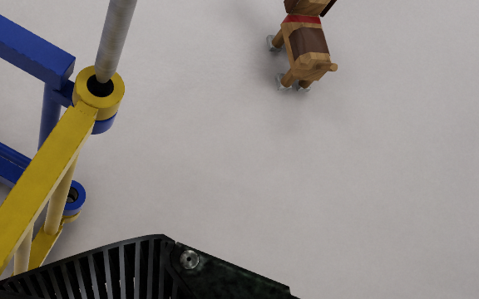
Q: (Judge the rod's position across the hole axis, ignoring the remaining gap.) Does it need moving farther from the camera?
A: No.
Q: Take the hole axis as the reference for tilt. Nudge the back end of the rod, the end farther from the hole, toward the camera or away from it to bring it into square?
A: Toward the camera
